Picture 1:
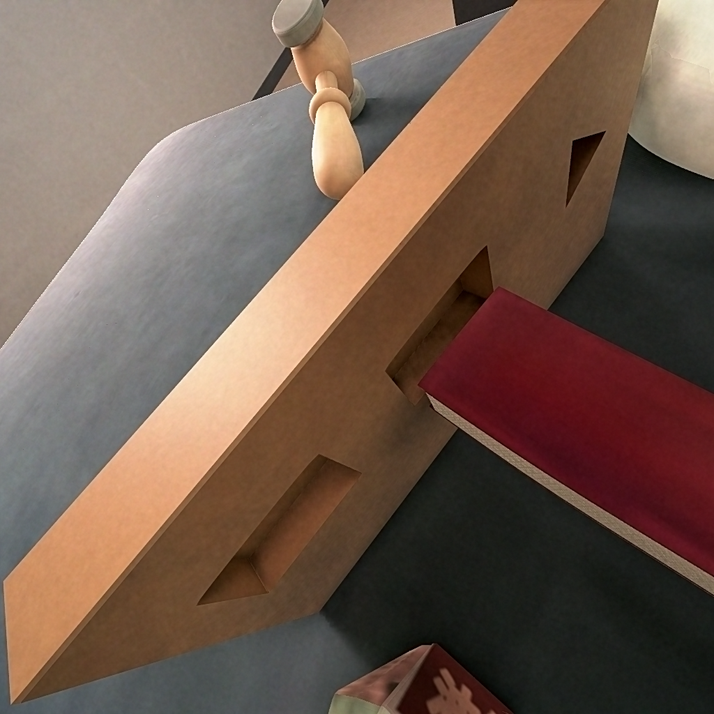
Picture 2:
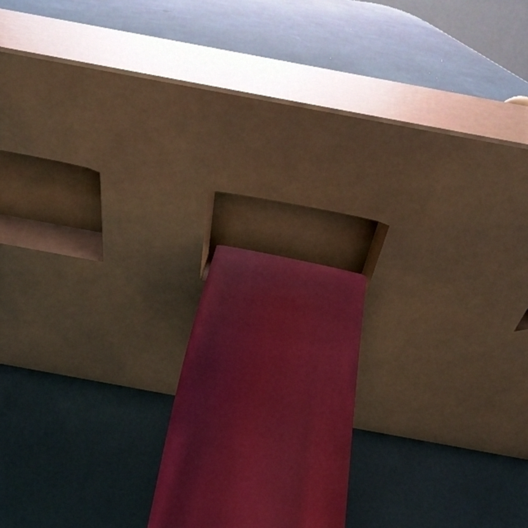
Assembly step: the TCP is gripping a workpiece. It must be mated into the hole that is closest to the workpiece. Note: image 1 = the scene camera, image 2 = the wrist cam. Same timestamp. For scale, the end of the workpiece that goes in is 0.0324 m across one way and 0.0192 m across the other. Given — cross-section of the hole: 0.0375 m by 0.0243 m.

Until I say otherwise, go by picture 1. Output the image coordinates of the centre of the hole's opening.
x=447, y=331
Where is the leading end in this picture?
x=461, y=350
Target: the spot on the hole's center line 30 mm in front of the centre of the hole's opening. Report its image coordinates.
x=571, y=394
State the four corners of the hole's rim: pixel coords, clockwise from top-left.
x=486, y=241, x=495, y=303, x=414, y=406, x=383, y=369
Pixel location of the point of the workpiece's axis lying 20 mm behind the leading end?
x=534, y=391
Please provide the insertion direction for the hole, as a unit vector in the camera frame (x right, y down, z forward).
[-0.66, -0.46, 0.59]
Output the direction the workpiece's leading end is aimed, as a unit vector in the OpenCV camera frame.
[-0.69, -0.50, 0.53]
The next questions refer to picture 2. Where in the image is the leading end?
x=284, y=289
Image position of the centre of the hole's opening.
x=289, y=252
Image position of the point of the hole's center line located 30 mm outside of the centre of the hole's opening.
x=277, y=354
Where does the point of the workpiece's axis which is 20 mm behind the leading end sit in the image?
x=274, y=360
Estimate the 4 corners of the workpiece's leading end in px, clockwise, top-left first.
x=217, y=242, x=367, y=273, x=345, y=331, x=209, y=304
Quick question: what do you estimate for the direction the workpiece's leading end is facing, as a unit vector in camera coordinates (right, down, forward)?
[0.12, -0.65, 0.75]
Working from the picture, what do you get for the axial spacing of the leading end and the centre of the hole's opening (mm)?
2.2 mm
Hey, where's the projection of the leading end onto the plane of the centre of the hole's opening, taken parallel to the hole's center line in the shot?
x=285, y=283
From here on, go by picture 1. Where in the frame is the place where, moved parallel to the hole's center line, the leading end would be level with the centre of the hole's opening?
x=454, y=346
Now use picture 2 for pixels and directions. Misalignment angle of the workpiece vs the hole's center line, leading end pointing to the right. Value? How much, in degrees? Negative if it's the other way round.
1
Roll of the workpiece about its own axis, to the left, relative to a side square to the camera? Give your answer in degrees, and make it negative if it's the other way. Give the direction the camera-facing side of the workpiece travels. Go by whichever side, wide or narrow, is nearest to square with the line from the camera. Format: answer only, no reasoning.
-5
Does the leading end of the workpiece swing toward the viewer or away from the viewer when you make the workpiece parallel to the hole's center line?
Away
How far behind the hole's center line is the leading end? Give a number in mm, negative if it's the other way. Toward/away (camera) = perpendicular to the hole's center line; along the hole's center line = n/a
8.7
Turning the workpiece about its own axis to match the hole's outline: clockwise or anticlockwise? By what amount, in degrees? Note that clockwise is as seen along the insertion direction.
Anticlockwise, 1°
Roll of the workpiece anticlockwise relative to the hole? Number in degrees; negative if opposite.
-1
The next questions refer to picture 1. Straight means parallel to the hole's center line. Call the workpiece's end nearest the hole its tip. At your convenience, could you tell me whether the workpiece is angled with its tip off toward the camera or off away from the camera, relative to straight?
Toward
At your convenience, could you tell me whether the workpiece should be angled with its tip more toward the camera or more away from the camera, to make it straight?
Away
